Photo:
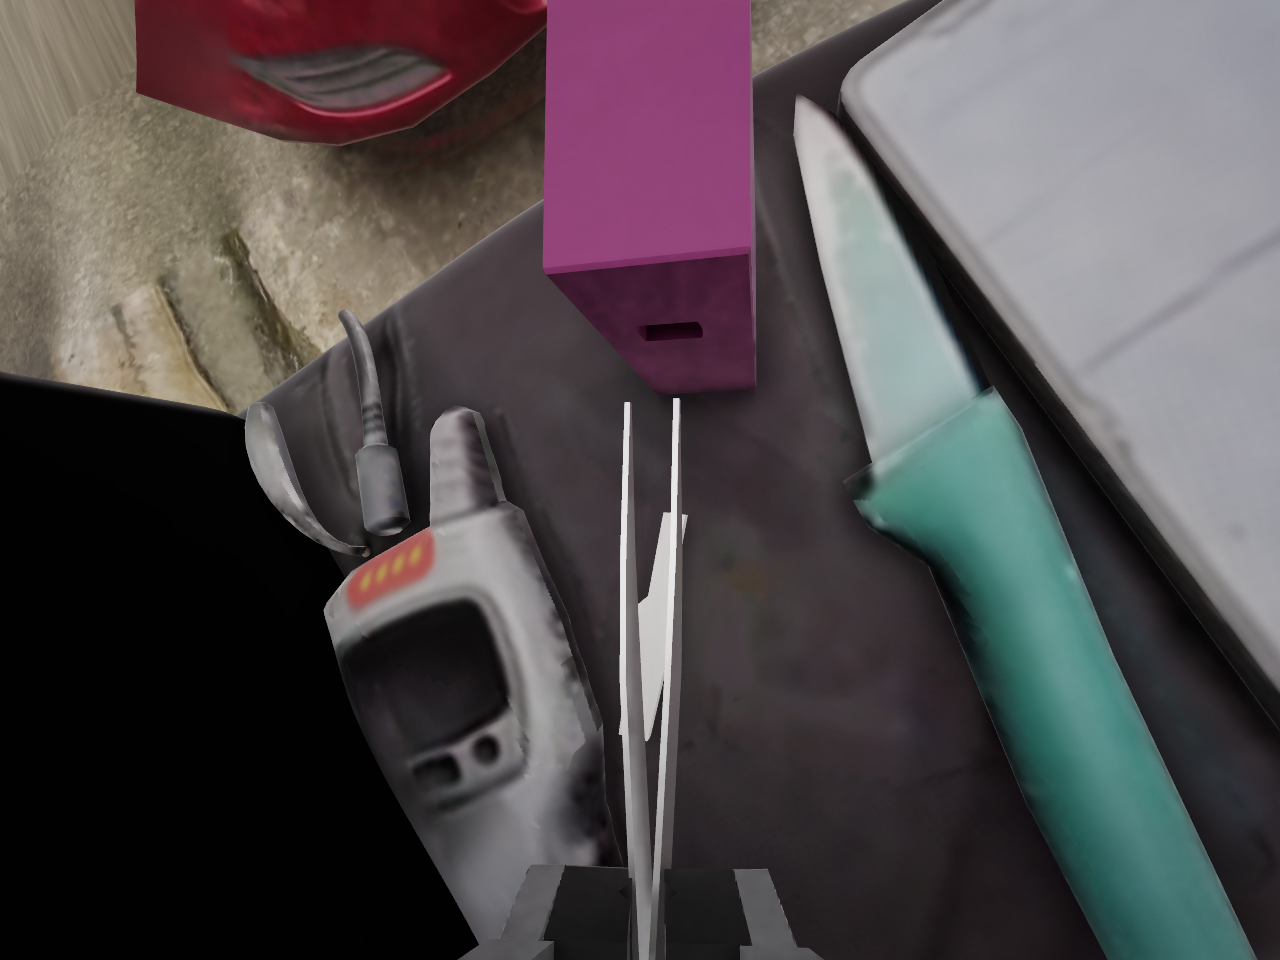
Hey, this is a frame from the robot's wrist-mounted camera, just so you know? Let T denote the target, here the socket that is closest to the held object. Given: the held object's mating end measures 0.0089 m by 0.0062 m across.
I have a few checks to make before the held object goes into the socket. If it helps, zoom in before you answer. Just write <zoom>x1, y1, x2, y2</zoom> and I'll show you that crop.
<zoom>490, 230, 840, 580</zoom>
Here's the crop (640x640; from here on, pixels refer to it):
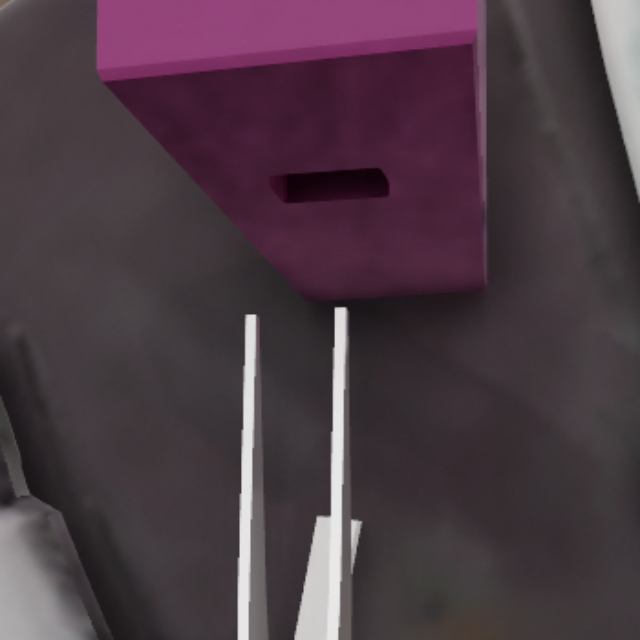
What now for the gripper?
Swing the held object's rear end 6° away from the camera, pivoting on its leading end. Move the held object 2.8 mm right and 1.9 mm toward the camera. Then slide it straight in.
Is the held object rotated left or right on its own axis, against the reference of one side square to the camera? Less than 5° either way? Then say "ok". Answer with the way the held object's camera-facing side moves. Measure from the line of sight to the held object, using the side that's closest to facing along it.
left
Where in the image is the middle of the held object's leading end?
(296, 312)
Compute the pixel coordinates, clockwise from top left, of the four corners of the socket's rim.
(262, 176), (383, 167), (393, 196), (282, 203)
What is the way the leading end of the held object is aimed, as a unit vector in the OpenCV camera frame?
[0.00, -0.99, 0.16]
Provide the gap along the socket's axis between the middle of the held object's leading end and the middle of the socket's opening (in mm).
10.6 mm
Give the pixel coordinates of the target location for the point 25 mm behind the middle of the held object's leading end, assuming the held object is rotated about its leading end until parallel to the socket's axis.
(294, 600)
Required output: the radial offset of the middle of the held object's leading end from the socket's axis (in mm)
3.4 mm
